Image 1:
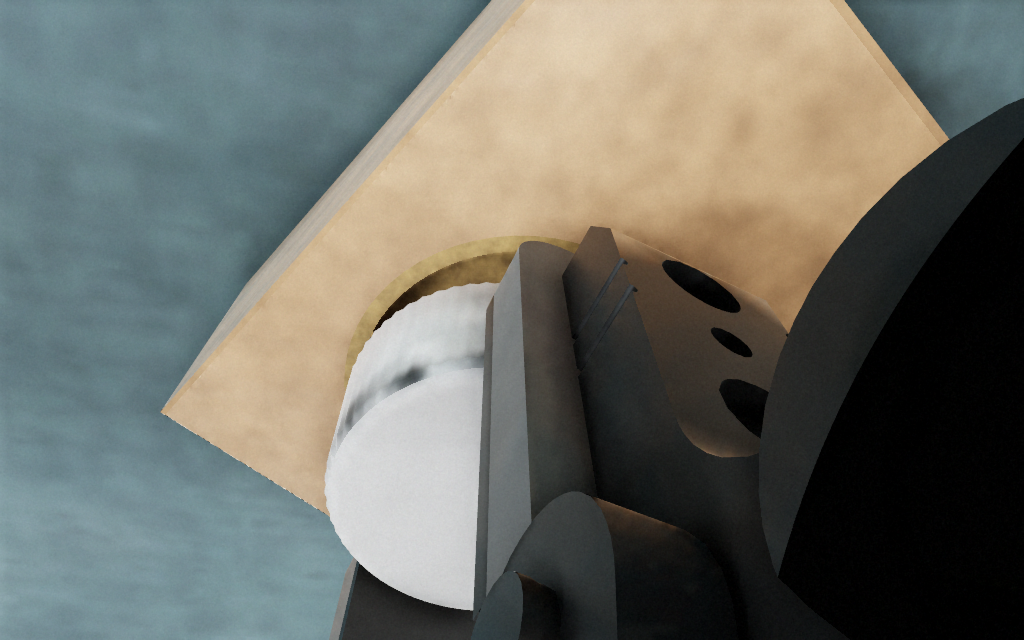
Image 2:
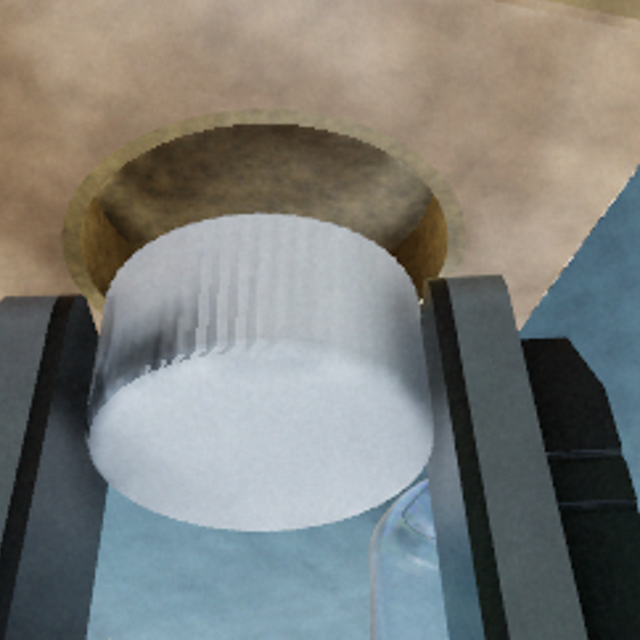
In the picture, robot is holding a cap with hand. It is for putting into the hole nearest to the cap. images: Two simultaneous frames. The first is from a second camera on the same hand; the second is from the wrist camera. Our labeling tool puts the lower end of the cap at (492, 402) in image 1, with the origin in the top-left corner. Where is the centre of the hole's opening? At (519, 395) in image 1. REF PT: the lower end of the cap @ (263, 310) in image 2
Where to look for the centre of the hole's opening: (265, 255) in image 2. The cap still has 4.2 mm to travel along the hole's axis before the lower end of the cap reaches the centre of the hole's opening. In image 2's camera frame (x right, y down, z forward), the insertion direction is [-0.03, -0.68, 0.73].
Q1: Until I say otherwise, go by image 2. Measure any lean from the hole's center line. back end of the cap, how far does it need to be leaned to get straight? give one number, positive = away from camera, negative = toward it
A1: +1.7°
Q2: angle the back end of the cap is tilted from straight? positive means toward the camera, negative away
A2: +1.7°
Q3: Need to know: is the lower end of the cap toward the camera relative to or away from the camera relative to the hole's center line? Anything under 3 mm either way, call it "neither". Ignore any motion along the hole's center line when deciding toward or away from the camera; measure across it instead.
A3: away
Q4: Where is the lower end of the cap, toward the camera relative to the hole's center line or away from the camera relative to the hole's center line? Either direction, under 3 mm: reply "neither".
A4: away
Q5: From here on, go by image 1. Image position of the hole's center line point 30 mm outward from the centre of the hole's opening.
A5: (524, 608)
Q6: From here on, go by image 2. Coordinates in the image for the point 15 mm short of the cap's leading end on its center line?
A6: (261, 444)
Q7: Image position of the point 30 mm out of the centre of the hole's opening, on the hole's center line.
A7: (265, 550)
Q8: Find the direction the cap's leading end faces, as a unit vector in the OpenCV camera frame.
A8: [-0.02, -0.66, 0.75]
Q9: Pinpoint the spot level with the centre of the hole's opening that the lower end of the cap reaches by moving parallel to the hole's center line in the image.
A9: (263, 277)
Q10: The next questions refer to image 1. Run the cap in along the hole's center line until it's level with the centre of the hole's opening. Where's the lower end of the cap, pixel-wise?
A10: (492, 381)
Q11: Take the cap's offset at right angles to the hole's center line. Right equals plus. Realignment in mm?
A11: 3.1 mm
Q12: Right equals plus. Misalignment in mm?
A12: -3.1 mm
